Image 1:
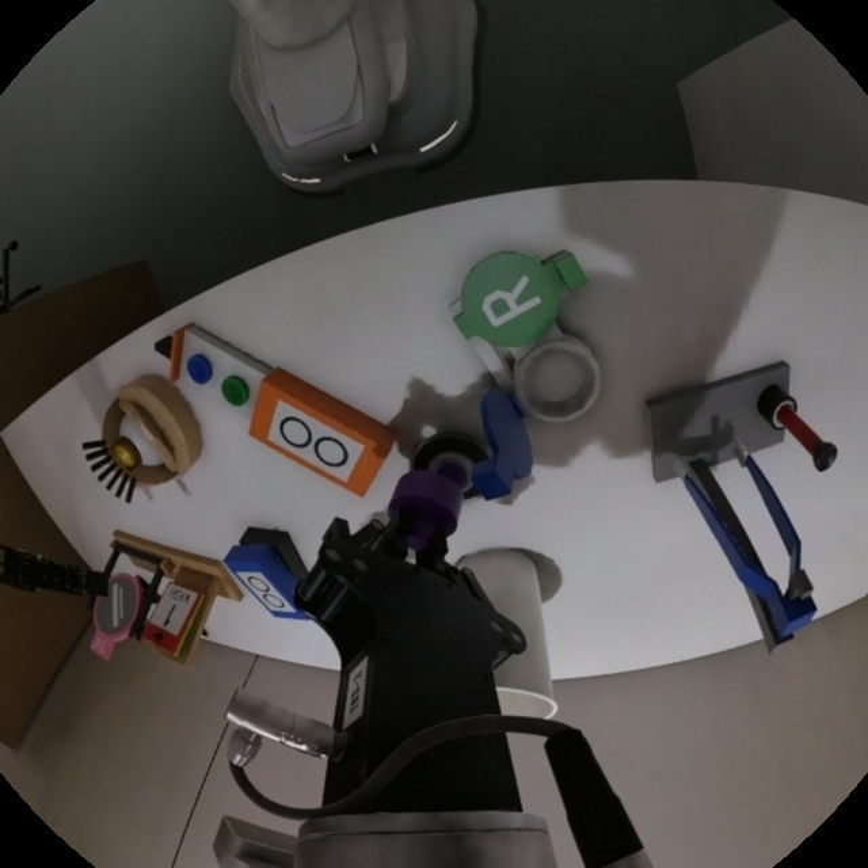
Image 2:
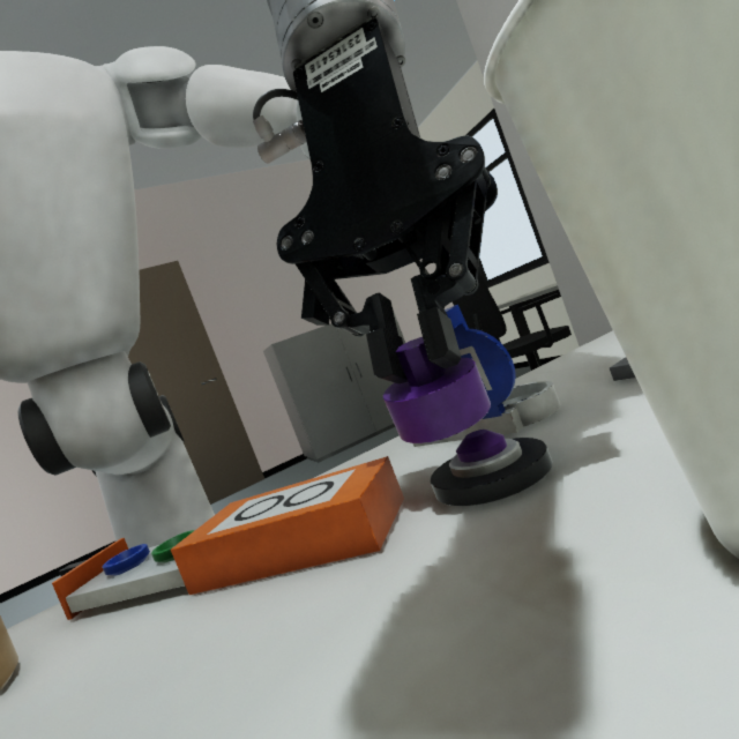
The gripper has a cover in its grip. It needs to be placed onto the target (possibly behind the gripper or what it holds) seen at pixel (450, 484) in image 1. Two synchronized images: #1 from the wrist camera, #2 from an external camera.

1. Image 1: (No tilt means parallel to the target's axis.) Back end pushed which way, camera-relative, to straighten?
Toward the camera.

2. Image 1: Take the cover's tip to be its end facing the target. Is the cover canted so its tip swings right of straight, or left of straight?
Right

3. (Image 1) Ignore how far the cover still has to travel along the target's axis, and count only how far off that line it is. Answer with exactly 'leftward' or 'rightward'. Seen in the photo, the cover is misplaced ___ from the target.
leftward
